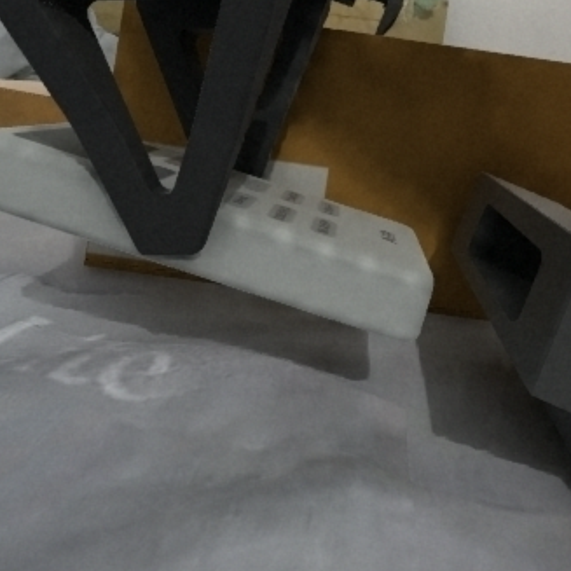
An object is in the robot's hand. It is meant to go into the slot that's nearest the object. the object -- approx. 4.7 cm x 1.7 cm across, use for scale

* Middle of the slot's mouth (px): (498, 252)
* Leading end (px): (417, 277)
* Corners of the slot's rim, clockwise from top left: (487, 201), (545, 254), (514, 327), (466, 252)
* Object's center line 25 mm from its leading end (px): (333, 250)
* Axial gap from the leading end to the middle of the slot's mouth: 1.84 cm
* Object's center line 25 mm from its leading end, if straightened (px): (336, 243)
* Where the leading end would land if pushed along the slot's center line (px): (477, 303)

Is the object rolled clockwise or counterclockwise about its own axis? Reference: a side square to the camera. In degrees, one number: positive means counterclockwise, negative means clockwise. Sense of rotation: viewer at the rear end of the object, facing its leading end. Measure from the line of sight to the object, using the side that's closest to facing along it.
-18

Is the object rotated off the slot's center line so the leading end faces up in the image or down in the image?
Up

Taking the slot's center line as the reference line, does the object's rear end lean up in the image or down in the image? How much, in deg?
5 degrees down

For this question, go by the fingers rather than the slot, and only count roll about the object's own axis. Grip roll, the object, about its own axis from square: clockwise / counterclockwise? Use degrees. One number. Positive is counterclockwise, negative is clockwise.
2
